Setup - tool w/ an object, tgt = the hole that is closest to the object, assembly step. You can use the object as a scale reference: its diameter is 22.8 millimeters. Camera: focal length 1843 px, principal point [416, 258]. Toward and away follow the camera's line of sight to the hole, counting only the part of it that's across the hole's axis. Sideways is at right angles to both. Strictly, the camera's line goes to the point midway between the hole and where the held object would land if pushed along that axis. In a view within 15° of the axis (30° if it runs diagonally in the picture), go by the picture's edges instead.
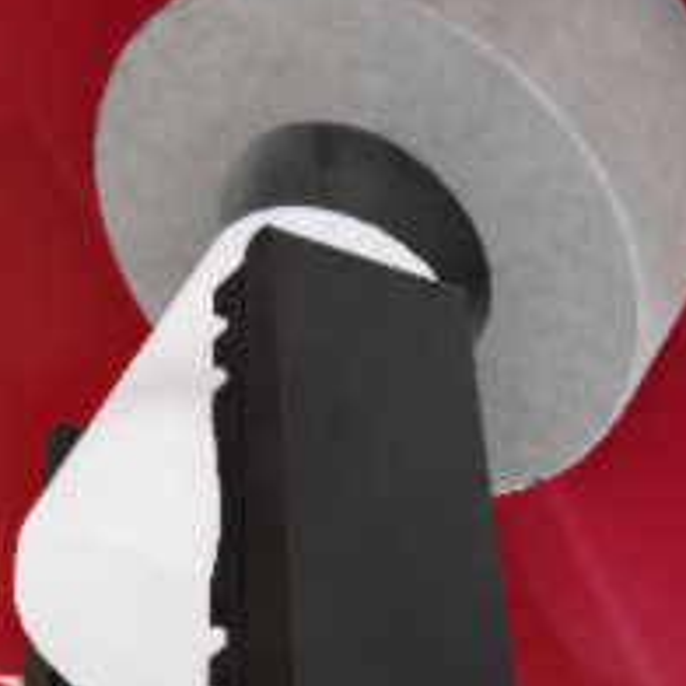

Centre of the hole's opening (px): [351, 258]
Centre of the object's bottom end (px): [332, 327]
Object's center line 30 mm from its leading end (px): [158, 617]
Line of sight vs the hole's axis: 44°
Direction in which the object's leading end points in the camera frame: [0.35, -0.60, 0.72]
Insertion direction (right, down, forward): [0.43, -0.53, 0.73]
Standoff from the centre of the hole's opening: 12.9 mm
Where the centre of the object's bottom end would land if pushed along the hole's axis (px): [405, 239]
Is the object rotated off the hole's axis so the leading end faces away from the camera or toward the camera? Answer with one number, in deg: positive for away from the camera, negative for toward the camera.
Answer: -1
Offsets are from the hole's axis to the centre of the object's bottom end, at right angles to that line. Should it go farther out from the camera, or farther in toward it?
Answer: Farther out from the camera, 5.6 mm.
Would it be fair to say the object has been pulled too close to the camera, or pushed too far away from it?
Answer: pulled
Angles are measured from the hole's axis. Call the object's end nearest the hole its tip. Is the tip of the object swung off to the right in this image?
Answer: No.
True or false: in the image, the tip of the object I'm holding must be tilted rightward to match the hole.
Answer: True
